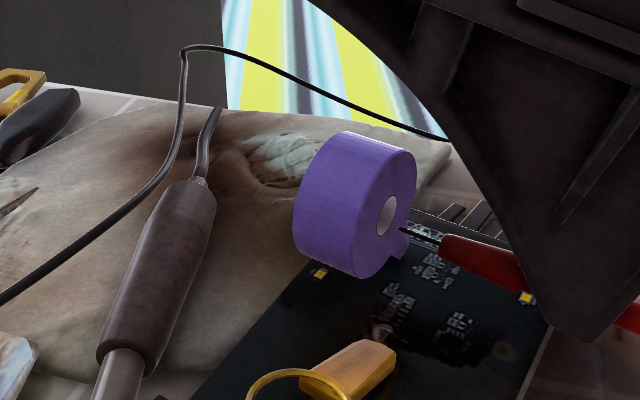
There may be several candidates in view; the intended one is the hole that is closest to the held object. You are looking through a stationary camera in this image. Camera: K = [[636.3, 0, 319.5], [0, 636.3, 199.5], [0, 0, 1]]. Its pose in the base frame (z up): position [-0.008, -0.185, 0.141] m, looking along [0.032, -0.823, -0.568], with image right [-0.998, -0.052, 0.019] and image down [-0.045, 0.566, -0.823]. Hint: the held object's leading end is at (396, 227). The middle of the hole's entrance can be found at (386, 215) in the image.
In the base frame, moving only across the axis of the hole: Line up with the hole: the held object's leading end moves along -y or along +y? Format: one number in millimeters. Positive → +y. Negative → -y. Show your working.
Move toward the bottom of the picture ≈ -2.1 mm, along [0.31, 0.54, -0.78]
Move to the far side ≈ -5.3 mm, along [-0.39, -0.68, -0.62]
y: -2.1 × 0.54 + -5.3 × -0.68 = 2.5 mm
Answer: 2.5
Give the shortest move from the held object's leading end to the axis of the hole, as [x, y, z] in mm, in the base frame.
[1.4, 2.5, 5.0]
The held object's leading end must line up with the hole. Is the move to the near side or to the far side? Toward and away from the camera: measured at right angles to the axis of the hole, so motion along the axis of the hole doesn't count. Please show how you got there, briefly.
Leading end at (396, 227), hole at (386, 215)
Gap along the axis ≈ 1.9 mm
Pushed straight in, it lands at (390, 225)
Its miss has a component of 6.5 px to the far side
Scale that way ≈ 1.21 px/mm
Offset = 6.5 / 1.21 = 5.4 mm
Answer: Near side
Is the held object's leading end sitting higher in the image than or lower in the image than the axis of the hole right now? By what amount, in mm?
Lower, 2.1 mm
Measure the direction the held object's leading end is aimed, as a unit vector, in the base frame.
[0.92, -0.38, 0.10]
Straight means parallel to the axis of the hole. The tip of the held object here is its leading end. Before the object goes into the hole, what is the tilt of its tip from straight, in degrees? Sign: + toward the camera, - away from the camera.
+9°
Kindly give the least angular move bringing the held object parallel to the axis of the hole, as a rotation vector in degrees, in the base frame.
[3, 5, -7]
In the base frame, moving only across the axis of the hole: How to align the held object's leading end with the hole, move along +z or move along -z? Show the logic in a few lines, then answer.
Move toward the bottom of the picture ≈ -2.1 mm, along [0.31, 0.54, -0.78]
Move to the far side ≈ -5.3 mm, along [-0.39, -0.68, -0.62]
z: -2.1 × -0.78 + -5.3 × -0.62 = 4.9 mm
Answer: +z
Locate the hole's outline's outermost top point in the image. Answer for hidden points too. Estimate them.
(394, 196)
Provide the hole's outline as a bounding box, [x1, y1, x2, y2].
[376, 196, 396, 235]
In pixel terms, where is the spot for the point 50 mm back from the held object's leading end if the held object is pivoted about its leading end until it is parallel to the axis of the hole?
(577, 296)
